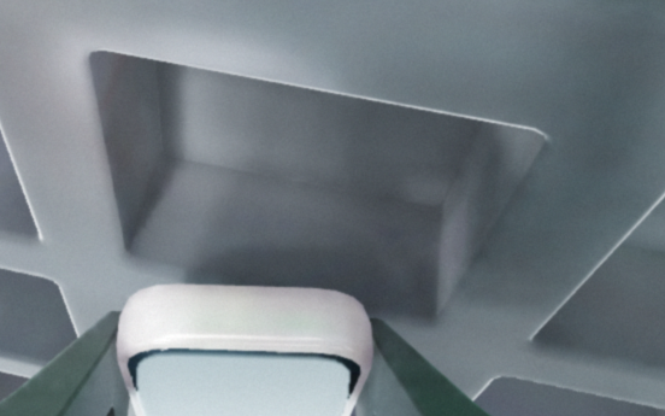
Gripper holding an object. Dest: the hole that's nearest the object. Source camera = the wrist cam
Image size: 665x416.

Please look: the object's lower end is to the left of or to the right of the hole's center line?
left
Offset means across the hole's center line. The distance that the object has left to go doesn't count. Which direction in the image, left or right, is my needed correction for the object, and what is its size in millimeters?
Right, 3.3 mm
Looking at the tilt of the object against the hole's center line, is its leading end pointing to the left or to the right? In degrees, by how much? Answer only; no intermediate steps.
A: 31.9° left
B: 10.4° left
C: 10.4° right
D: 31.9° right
B
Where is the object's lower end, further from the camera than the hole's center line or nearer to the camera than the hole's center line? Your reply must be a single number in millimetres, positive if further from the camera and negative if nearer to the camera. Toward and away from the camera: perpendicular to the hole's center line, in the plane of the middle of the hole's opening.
15.0
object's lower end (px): [243, 332]
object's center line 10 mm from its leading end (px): [242, 392]
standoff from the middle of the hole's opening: 14.9 mm
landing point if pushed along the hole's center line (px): [261, 254]
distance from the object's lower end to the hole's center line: 15.4 mm
